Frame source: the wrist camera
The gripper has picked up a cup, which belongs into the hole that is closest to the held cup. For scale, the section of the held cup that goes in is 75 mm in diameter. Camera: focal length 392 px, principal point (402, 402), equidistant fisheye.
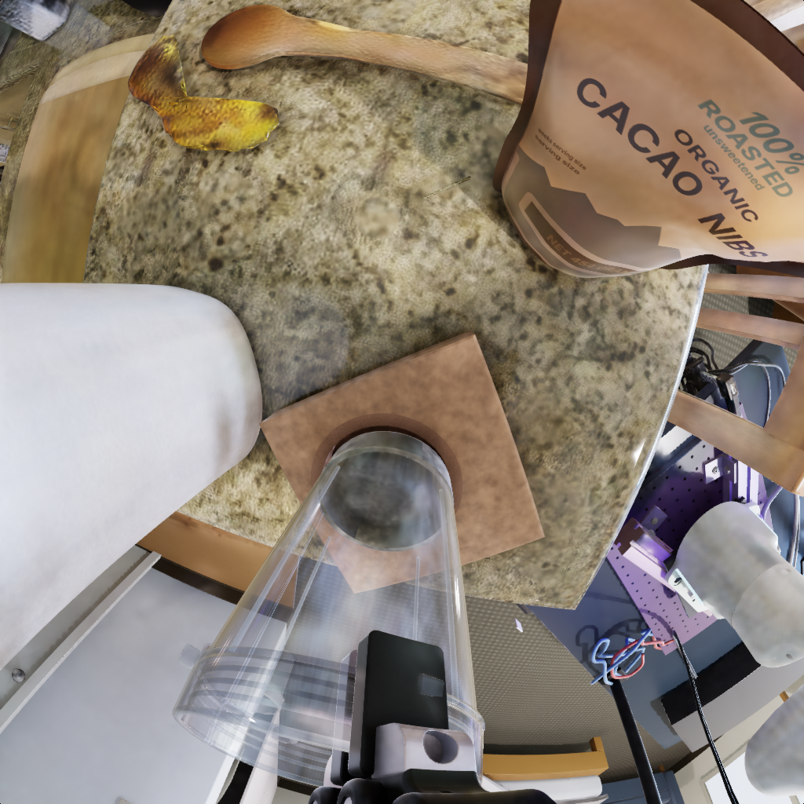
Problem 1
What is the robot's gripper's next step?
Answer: Swing the cup's rear end 11° nearer to the camera, pivoting on its leading end. Shift the cup 9.5 mm further from the camera. Then push it straight in.
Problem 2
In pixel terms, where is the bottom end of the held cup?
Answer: (389, 481)
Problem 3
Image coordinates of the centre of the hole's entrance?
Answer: (385, 487)
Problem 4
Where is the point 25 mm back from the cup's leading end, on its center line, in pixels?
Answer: (382, 509)
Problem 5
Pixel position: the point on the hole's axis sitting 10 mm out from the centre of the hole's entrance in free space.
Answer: (382, 495)
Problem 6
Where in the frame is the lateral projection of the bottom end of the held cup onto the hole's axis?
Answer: (383, 494)
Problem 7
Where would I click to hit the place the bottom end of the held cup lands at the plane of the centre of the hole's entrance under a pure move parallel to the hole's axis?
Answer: (390, 474)
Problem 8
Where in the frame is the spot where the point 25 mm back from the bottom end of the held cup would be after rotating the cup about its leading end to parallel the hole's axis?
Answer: (383, 502)
